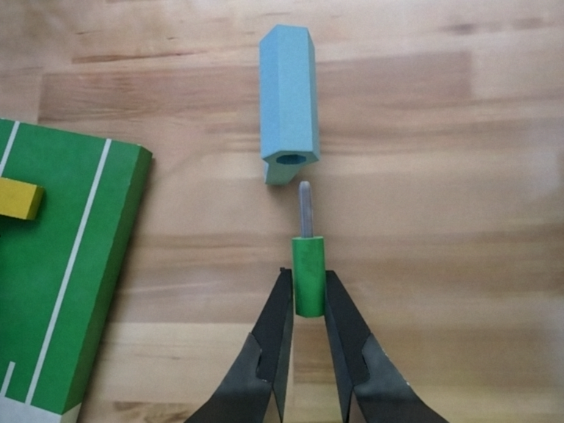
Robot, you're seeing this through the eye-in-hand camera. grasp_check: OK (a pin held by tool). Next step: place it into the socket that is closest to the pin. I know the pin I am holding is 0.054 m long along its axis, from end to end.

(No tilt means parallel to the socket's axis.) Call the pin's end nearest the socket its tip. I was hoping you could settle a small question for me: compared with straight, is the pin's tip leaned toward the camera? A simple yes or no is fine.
Yes
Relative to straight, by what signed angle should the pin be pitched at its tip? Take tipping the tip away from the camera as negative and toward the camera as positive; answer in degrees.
-7°
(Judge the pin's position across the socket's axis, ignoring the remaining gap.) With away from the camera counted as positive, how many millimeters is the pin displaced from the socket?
-7.8 mm
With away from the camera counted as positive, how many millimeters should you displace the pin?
7.8 mm
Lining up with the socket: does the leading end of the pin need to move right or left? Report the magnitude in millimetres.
Left, 5.5 mm
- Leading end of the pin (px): [304, 181]
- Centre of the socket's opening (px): [291, 159]
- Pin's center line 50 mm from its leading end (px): [310, 302]
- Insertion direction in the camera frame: [-0.03, -0.99, 0.14]
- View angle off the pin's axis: 83°
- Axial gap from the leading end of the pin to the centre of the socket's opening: 12.4 mm
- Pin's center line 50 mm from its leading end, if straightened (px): [309, 306]
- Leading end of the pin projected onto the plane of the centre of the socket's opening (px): [303, 153]
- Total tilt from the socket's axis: 7°
